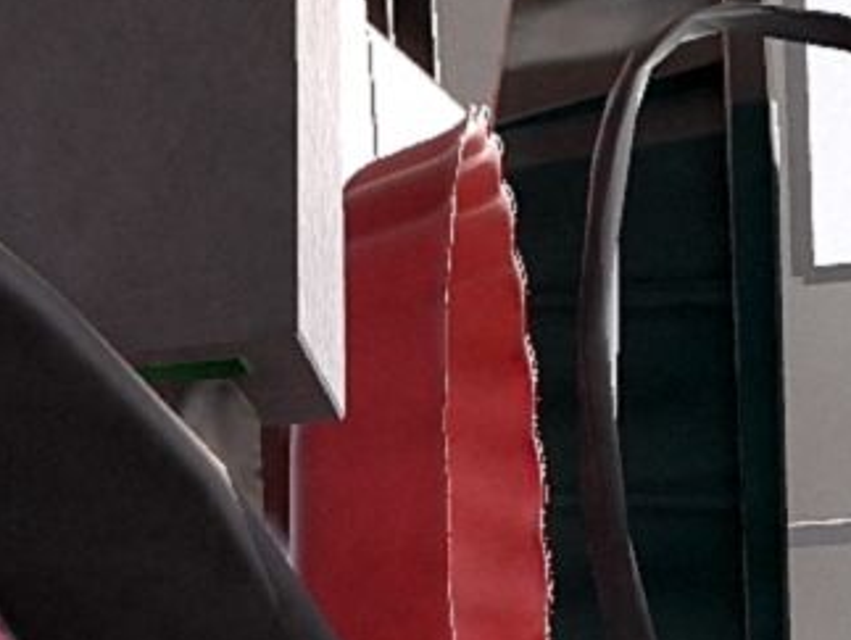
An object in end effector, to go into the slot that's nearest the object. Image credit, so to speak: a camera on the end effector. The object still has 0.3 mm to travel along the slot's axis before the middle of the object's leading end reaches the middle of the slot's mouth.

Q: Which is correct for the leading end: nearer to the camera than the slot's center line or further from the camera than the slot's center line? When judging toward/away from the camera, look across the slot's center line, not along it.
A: further
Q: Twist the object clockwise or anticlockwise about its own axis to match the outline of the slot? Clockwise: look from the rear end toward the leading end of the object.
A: anticlockwise
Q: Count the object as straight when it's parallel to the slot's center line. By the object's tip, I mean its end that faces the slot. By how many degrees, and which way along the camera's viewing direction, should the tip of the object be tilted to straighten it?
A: 8° away from the camera
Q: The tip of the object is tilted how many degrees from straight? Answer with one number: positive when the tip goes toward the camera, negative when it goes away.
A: +8°
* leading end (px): (206,381)
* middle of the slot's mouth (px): (178,371)
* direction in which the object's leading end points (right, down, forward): [-0.01, -1.00, 0.02]
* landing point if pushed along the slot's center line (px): (206,377)
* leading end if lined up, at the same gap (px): (178,375)
